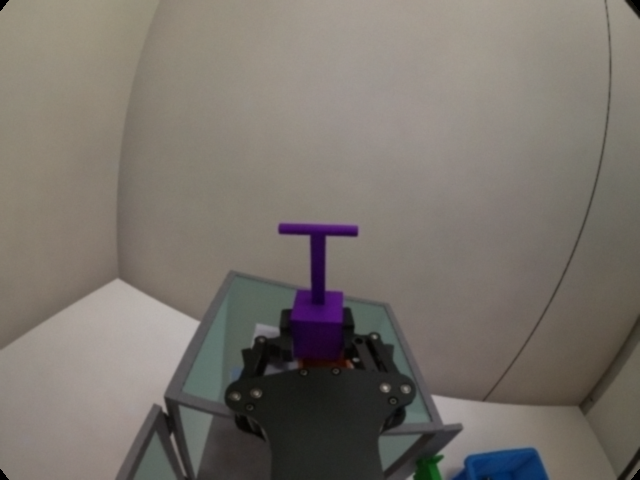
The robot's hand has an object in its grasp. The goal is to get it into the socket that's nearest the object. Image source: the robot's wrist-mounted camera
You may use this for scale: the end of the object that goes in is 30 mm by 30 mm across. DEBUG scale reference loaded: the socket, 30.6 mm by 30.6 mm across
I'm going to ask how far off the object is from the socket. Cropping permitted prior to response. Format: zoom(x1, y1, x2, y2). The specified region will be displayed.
zoom(250, 200, 460, 410)
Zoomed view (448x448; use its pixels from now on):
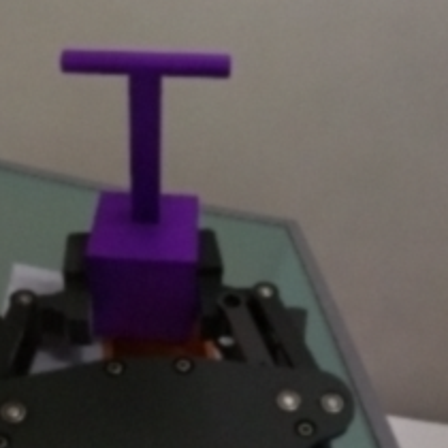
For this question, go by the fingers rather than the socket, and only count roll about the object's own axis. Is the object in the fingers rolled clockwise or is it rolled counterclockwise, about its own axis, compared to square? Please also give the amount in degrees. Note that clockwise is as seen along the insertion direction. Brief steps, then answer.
Across its lower end, its midline runs from (99, 301) to (192, 306)
Square in the fingers, that would run from (99, 305) to (192, 302)
So it's rolled about 8° clockwise
=> Clockwise, 8 deg
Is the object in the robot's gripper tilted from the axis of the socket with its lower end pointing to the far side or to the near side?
Far side
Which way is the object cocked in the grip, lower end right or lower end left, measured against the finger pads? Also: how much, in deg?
0 deg
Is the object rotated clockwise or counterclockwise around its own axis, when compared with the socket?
Clockwise
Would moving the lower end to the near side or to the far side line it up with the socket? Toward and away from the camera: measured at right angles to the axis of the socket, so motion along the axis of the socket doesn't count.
Near side
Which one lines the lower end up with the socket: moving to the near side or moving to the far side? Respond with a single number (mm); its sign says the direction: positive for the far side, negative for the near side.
-5.4
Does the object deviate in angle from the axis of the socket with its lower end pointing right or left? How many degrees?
Right, 13 deg
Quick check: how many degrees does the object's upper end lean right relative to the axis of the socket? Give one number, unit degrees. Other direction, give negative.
-13
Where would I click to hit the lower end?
(145, 304)
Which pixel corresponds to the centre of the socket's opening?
(159, 337)
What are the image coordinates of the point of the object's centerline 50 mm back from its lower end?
(145, 177)
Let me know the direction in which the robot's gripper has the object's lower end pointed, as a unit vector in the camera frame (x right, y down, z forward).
[0.00, 0.90, 0.43]
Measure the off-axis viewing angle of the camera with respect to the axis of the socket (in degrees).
48 deg
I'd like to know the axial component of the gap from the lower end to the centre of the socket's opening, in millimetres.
6.8 mm
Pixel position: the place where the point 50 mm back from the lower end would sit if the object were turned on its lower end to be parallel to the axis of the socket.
(191, 172)
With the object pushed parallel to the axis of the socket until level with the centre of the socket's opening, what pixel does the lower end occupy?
(140, 319)
